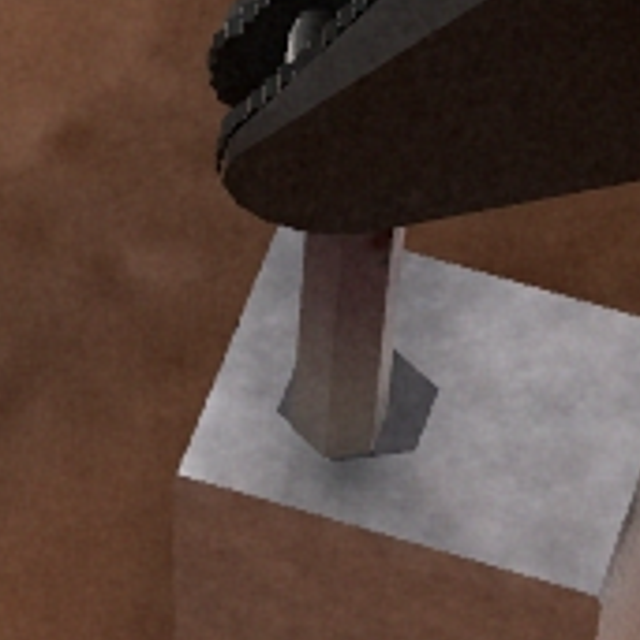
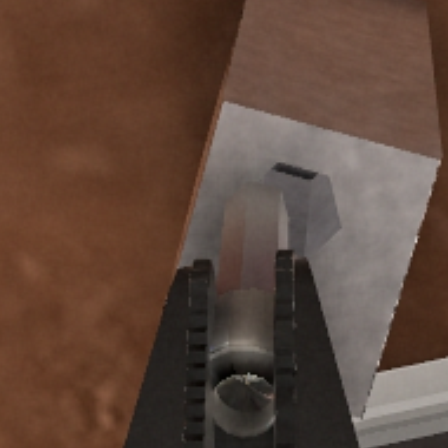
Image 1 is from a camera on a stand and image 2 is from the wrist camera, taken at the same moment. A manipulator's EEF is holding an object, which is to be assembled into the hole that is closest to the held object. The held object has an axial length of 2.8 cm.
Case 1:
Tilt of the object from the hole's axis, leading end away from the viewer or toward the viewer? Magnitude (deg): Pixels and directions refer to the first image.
Toward, 2.0°
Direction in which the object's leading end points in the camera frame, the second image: [0.04, -0.24, 0.97]
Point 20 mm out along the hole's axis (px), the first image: [372, 154]
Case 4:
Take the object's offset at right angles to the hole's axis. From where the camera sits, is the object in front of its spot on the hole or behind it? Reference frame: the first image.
in front
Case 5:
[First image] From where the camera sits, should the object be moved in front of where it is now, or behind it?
behind
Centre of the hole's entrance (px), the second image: [290, 213]
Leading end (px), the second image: [257, 210]
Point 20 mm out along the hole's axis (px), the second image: [277, 335]
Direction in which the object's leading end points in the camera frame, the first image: [-0.05, 0.52, 0.86]
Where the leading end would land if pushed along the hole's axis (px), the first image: [337, 439]
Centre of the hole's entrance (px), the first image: [358, 400]
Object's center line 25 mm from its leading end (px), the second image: [246, 378]
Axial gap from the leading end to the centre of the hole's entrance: 2 mm
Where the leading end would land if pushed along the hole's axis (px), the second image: [258, 201]
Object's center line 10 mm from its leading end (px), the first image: [349, 296]
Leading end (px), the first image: [338, 420]
